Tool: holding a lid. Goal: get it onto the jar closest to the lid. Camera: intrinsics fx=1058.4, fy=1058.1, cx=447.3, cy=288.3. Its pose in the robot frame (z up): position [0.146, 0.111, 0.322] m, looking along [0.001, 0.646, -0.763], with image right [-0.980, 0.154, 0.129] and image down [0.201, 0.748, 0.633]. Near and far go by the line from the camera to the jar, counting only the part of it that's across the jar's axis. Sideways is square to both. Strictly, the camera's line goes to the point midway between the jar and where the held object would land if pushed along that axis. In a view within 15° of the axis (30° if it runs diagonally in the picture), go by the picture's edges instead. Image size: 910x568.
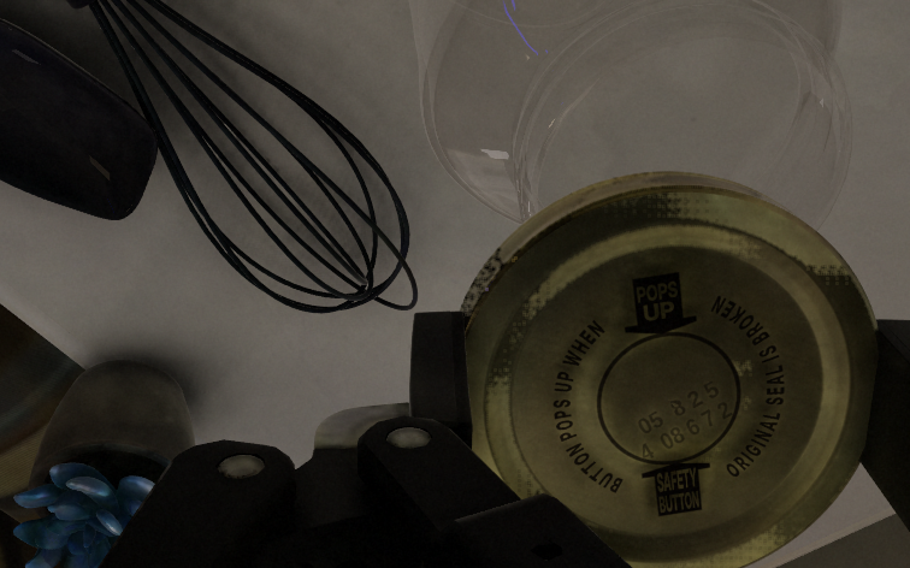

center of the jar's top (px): [692, 184]
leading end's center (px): [652, 373]
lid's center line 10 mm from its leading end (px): [666, 398]
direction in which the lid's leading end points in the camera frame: [-0.03, -0.31, 0.95]
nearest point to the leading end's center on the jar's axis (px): [760, 308]
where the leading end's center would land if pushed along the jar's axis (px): [601, 244]
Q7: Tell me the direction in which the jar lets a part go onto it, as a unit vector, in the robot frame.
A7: [0.00, 0.00, -1.00]
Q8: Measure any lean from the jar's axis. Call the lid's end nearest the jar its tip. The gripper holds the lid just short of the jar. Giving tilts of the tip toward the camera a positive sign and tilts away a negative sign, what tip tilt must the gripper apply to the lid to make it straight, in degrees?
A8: +22°
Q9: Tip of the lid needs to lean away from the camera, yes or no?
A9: No
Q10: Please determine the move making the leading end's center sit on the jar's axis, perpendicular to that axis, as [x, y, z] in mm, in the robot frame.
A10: [-17.2, -9.3, 0.0]
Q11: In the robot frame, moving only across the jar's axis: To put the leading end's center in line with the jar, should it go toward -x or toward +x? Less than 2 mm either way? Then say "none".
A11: -x
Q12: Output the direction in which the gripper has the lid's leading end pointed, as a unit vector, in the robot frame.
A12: [-0.03, 0.38, -0.92]
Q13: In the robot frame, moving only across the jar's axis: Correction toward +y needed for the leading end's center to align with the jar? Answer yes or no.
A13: no
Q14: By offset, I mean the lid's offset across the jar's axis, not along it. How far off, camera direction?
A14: 3.7 mm too far from the camera.
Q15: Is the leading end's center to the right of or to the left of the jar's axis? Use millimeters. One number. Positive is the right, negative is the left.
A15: -19.2
